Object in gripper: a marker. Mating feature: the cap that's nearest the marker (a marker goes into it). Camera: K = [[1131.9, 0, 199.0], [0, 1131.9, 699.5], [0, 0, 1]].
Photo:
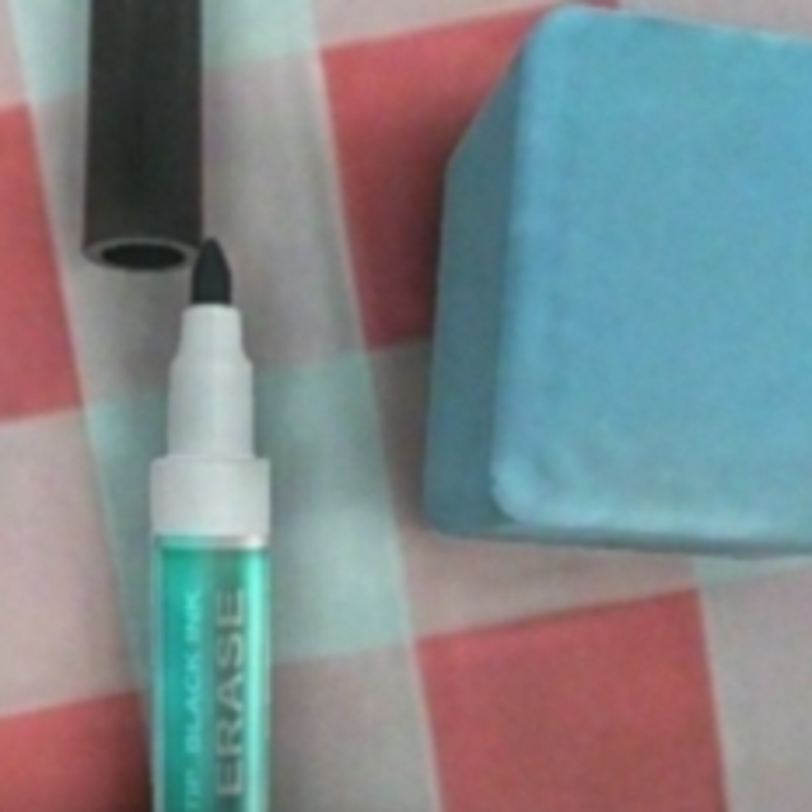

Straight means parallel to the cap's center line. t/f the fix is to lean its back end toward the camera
true

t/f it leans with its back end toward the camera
false

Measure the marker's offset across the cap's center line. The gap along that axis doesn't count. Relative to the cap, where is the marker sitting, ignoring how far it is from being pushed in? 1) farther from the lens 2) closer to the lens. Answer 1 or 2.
2

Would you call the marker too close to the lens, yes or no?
Yes

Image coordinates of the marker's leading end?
(211, 238)

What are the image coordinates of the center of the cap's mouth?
(143, 256)

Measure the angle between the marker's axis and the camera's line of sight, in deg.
79

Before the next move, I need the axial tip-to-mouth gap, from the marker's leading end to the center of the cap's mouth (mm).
1

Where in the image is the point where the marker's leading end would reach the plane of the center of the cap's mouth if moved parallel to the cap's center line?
(211, 233)

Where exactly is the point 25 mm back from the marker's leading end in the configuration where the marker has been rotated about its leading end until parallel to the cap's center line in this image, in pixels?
(208, 447)
